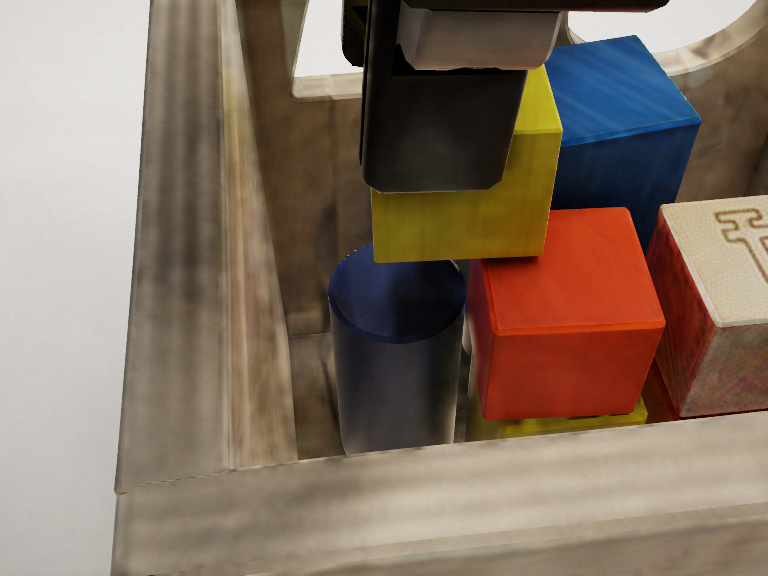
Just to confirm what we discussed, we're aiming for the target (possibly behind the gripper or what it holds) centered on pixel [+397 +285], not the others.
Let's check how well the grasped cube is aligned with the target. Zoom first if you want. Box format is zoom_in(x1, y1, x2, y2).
zoom_in(210, 70, 660, 520)
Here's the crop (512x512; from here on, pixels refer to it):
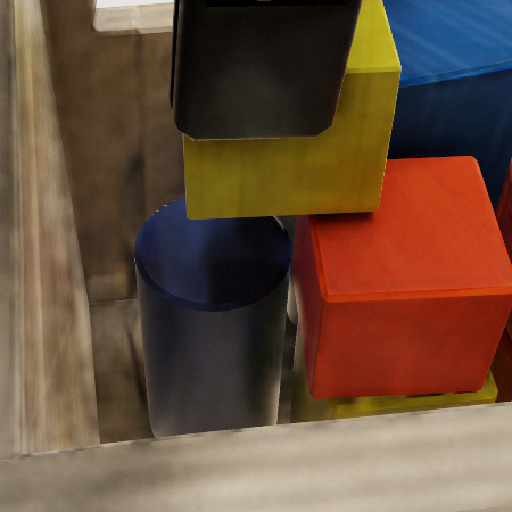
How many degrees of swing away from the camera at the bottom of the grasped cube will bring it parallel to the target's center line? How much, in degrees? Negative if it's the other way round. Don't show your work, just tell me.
1.5
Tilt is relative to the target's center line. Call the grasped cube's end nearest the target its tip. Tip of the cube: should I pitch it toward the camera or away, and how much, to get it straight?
Away, 1.5°
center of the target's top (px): (213, 245)
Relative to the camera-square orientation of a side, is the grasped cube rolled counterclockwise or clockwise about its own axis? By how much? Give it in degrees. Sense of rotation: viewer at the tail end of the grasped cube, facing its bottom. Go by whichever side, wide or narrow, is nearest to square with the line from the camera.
counterclockwise, 6.7 deg
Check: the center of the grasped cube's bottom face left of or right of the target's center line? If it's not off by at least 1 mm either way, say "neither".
right
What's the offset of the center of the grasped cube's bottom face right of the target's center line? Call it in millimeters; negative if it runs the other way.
10.0
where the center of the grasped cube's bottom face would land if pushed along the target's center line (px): (267, 260)
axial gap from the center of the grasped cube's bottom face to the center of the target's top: 26.7 mm
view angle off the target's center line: 41.2 deg
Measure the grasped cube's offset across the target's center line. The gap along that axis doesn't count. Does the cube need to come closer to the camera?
No.
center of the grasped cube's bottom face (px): (274, 153)
